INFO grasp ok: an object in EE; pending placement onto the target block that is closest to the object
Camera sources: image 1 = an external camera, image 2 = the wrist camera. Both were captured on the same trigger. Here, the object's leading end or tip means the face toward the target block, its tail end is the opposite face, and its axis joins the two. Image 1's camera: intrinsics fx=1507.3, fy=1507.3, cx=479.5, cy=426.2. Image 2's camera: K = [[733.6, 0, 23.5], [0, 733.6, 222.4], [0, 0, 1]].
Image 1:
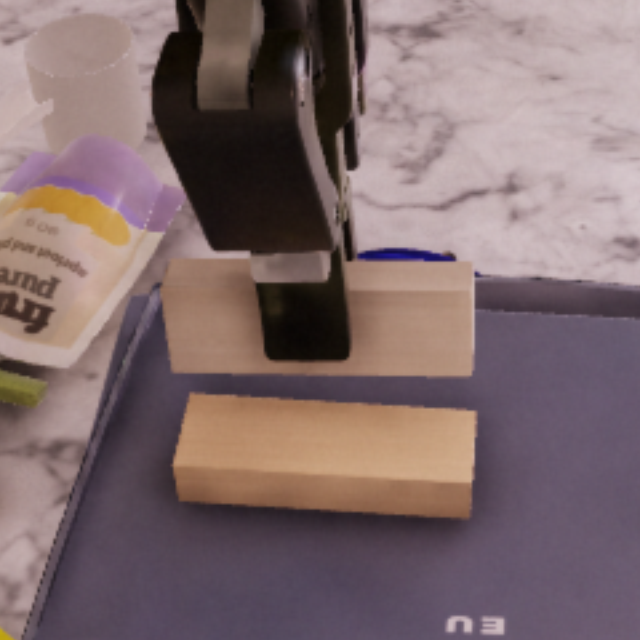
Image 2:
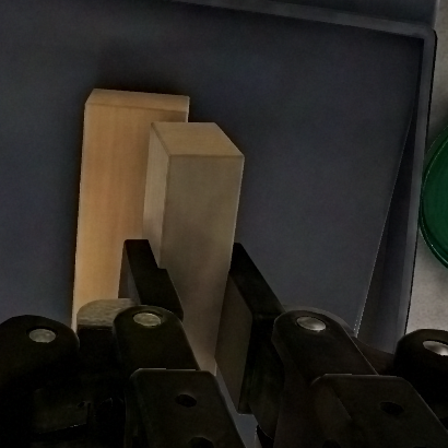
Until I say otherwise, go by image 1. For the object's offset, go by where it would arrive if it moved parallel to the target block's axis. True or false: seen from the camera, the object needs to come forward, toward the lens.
True
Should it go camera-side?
Yes.
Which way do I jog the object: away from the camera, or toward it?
toward
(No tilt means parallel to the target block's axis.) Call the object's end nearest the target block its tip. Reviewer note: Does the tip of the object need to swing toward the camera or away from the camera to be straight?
The tip needs to swing 12° away from the camera.
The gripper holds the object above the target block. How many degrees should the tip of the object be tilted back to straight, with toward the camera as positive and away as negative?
-12°
